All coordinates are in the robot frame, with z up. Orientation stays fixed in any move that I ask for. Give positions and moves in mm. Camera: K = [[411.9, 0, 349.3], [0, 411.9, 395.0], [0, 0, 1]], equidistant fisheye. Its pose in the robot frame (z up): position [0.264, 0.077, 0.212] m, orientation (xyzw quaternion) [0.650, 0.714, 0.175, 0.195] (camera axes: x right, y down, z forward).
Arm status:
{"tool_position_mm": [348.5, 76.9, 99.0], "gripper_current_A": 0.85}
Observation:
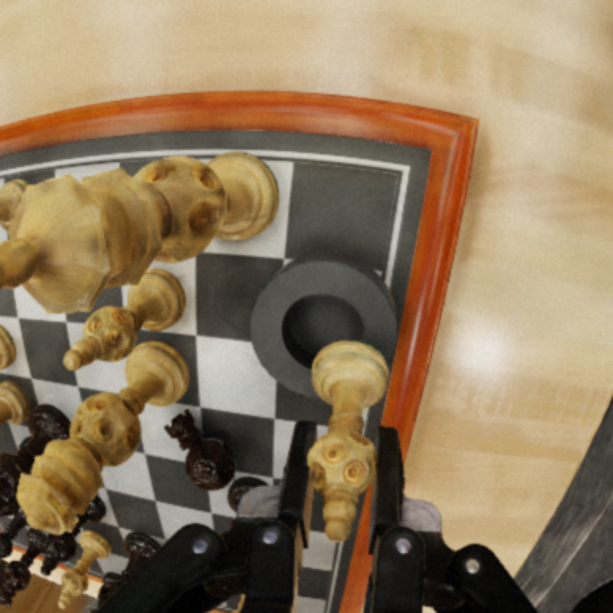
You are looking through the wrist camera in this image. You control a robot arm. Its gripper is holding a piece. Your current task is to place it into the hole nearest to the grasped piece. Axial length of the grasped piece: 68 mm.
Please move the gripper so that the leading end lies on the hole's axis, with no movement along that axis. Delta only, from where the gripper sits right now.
[-9.1, -12.1, 0.0]
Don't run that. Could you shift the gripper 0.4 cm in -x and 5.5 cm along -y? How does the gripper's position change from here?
[-4.0, -55.0, 0.0]
